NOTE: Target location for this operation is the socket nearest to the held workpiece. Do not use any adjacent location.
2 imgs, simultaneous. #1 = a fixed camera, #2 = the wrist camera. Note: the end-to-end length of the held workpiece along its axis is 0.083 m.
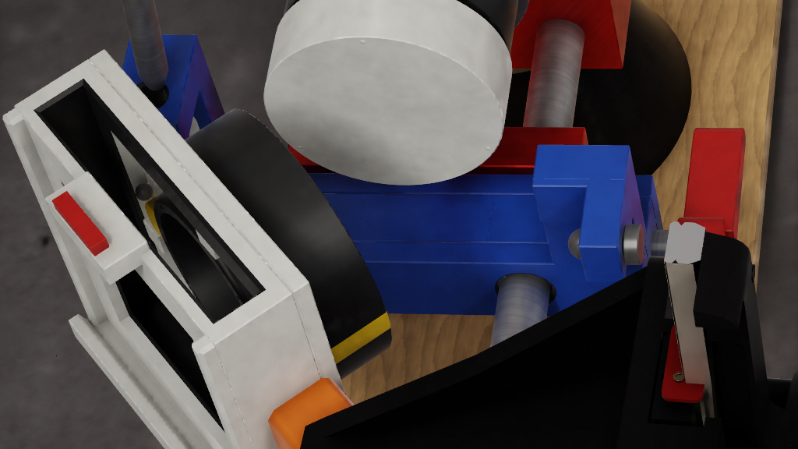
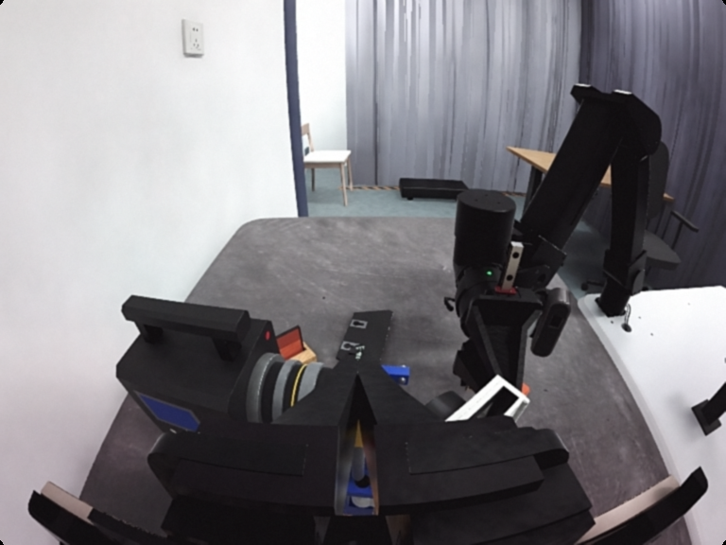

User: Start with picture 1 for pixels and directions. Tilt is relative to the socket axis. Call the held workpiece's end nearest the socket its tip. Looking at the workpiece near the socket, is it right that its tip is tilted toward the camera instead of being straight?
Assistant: No
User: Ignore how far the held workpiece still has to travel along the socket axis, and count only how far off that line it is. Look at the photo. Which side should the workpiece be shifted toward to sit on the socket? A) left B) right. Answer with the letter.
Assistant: A
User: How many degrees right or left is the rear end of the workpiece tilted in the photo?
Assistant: 5.1° right.
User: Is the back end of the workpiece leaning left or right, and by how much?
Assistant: Right, 5.1°
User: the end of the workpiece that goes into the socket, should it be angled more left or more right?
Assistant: right
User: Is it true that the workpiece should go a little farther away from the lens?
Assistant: No
